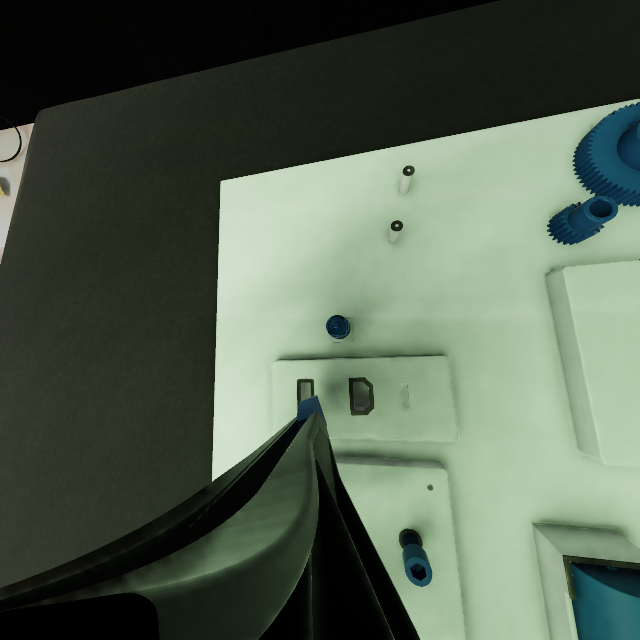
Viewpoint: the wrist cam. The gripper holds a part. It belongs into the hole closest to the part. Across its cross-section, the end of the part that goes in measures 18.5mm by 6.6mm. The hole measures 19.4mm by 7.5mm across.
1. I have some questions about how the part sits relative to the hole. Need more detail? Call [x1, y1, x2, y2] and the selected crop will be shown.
[280, 360, 380, 460]
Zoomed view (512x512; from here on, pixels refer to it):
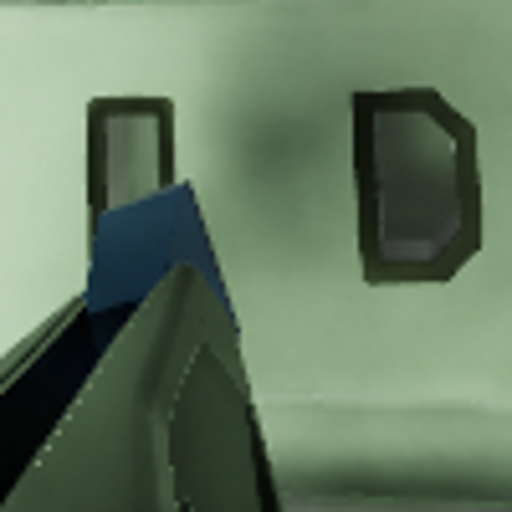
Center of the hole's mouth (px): (131, 190)
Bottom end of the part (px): (189, 263)
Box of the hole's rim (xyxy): [102, 115, 161, 268]
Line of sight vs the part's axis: 22°
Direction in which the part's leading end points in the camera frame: [0.19, 0.07, 0.98]
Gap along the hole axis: 0.0118 m
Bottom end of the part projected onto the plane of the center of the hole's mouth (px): (208, 238)

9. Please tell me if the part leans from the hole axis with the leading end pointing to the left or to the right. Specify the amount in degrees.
0°

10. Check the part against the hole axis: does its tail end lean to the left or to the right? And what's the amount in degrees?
0°

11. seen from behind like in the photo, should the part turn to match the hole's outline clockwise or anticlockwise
clockwise

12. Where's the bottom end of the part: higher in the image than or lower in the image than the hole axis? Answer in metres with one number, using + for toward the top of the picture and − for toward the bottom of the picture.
-0.0055

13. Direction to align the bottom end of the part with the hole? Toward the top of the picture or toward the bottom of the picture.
Up
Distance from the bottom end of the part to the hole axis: 0.0116 m
